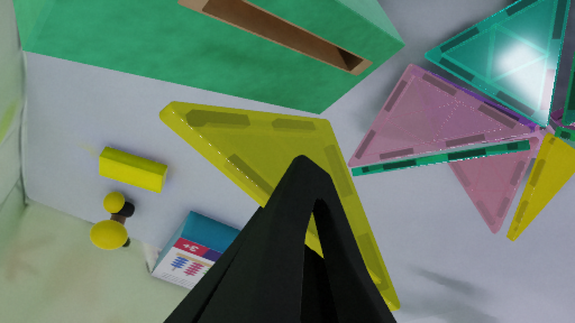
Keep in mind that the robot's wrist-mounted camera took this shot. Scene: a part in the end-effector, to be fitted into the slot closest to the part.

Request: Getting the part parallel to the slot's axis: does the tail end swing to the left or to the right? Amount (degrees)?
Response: 5° right
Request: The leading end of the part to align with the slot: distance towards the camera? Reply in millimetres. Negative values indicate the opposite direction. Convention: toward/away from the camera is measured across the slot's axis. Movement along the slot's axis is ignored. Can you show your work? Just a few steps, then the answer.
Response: Leading end at (261, 115), slot at (299, 40)
Gap along the axis ≈ 16.7 mm
Pushed straight in, it lands at (243, 73)
Its miss has a component of 3.9 px further from the camera
Scale that way ≈ 1.83 px/mm
Offset = 3.9 / 1.83 = 2.1 mm
Answer: +2.1
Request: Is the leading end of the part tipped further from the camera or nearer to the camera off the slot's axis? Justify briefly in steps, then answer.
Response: If it were straight, the part would be seen about 62° from end-on
It's seen about 69° from end-on
Its tail end leans 69 - 62 = 7° further from the camera, so its leading end points nearer to the camera
Answer: nearer
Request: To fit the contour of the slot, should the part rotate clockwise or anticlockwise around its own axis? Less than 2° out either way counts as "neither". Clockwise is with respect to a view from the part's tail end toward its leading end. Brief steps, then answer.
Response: Across its leading end, its midline runs from (255, 119) to (267, 111)
Matched to the slot, that would run from (255, 119) to (267, 111)
So it's rolled about 0°
Answer: neither
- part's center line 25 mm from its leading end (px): (287, 190)
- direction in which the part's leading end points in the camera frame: [-0.32, -0.92, 0.22]
